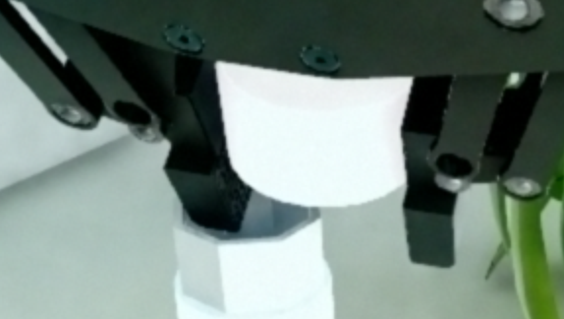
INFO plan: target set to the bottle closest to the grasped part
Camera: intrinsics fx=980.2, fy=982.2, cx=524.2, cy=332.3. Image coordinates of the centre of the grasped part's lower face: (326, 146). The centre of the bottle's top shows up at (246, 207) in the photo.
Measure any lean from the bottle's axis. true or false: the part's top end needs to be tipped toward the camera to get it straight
false

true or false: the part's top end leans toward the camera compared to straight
true

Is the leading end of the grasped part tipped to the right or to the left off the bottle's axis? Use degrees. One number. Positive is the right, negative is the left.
1

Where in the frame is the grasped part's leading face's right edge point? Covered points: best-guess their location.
(421, 143)

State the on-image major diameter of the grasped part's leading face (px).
193

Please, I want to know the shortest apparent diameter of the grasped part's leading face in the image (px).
113

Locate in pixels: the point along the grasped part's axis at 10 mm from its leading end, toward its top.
(323, 91)

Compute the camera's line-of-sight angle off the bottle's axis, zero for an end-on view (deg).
62

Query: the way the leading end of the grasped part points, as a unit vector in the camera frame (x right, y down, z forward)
[-0.10, 0.69, 0.72]

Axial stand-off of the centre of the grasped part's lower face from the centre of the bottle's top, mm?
11.6 mm

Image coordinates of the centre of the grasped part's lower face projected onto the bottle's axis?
(240, 142)

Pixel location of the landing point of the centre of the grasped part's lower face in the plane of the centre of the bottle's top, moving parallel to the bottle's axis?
(329, 211)
